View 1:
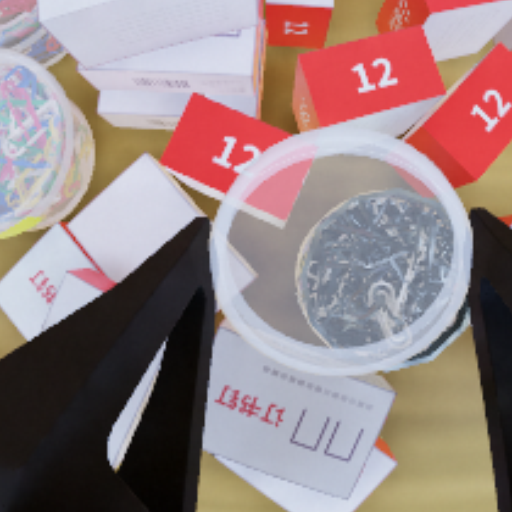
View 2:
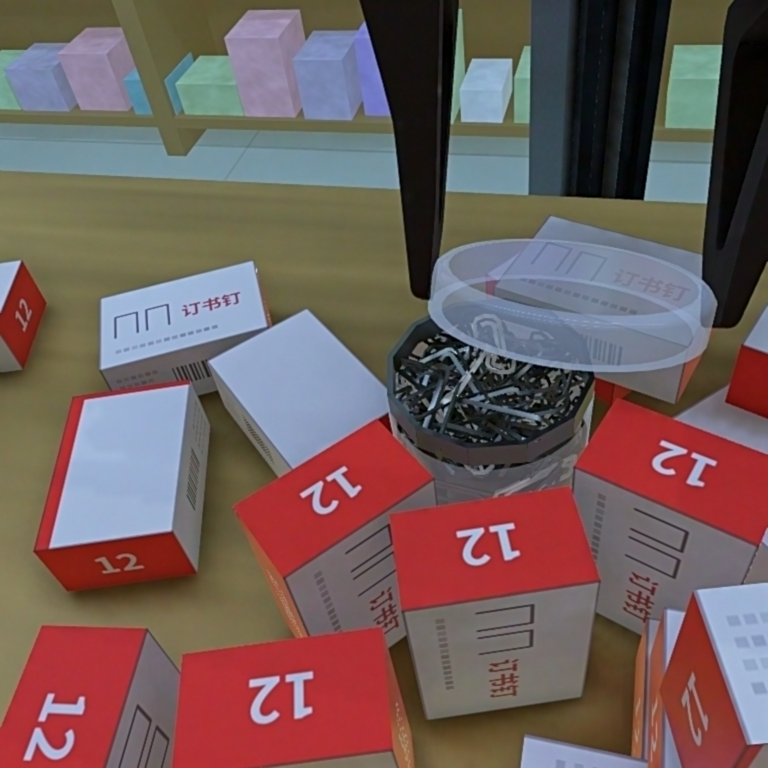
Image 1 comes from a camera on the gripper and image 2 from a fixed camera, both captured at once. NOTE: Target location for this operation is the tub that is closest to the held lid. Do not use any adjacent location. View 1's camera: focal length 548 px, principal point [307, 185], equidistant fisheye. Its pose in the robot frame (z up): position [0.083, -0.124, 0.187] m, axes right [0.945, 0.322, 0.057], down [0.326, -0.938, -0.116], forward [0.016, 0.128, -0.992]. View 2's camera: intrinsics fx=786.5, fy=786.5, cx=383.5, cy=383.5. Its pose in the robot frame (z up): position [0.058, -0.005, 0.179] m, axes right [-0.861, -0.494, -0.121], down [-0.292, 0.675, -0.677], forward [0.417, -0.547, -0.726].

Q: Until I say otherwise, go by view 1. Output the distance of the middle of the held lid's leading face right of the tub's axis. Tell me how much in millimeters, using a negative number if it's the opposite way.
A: -17.0
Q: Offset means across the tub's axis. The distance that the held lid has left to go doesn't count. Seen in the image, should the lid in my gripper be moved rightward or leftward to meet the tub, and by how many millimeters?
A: Rightward, 17.0 mm
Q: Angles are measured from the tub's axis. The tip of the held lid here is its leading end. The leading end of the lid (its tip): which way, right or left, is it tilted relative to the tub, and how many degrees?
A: Right, 5°
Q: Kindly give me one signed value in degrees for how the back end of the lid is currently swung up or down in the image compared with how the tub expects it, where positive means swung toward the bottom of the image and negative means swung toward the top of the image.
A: +23°
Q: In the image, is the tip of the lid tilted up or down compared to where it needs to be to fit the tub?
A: up
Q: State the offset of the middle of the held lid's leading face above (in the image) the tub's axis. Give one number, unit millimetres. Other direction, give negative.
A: 7.6
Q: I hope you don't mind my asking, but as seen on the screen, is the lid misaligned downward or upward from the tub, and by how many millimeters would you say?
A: Upward, 7.6 mm
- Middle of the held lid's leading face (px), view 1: [340, 252]
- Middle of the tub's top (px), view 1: [393, 280]
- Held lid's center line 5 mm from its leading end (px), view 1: [341, 262]
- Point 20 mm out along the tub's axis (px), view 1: [412, 285]
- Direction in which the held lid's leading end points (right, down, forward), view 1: [0.04, -0.29, 0.96]
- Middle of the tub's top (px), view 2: [487, 366]
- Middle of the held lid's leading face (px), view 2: [564, 315]
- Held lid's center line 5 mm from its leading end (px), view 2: [567, 292]
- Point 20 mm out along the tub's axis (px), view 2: [485, 303]
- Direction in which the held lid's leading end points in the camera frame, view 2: [-0.05, 0.91, 0.42]
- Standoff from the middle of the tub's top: 24.1 mm
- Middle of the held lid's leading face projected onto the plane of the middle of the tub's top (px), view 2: [559, 395]
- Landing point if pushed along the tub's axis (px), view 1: [329, 252]
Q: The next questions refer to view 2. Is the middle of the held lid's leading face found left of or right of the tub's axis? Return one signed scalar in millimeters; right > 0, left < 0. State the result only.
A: 16.4
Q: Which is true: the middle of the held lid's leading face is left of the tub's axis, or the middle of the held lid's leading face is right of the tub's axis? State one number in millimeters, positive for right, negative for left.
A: 16.4
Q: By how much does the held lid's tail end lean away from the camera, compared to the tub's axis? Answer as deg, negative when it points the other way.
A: 23
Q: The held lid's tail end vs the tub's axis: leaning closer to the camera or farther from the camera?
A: Farther
